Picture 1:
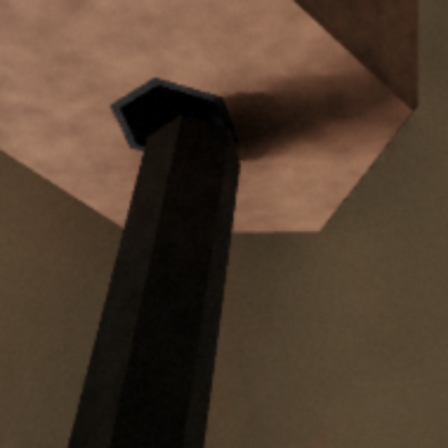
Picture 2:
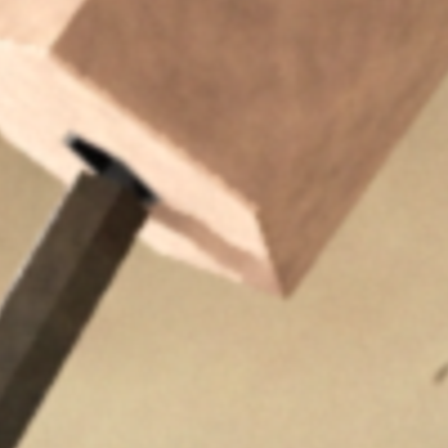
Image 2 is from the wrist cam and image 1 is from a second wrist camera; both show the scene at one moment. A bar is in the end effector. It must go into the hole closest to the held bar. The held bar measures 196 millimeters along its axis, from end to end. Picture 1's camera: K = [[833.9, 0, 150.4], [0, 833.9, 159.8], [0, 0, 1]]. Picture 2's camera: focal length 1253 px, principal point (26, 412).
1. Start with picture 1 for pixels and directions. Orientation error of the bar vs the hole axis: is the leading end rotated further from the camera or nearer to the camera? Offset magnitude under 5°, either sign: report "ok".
further

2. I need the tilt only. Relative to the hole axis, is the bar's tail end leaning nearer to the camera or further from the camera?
nearer

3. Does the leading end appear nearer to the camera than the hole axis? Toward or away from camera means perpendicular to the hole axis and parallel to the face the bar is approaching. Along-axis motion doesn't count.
no

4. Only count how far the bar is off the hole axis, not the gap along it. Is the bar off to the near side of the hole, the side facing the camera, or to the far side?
far

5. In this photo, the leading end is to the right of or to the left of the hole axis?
right

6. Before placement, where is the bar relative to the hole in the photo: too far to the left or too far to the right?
It's too far to the right.
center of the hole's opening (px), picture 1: (174, 124)
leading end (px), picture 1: (193, 151)
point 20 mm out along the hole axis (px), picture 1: (136, 293)
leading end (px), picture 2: (110, 197)
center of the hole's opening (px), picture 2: (111, 169)
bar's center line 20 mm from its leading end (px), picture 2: (21, 350)
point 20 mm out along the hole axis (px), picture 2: (4, 320)
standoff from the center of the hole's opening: 1.9 mm
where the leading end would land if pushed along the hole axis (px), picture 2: (120, 182)
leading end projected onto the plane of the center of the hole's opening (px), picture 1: (196, 137)

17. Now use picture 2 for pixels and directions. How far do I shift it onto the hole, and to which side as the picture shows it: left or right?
1.7 mm to the left
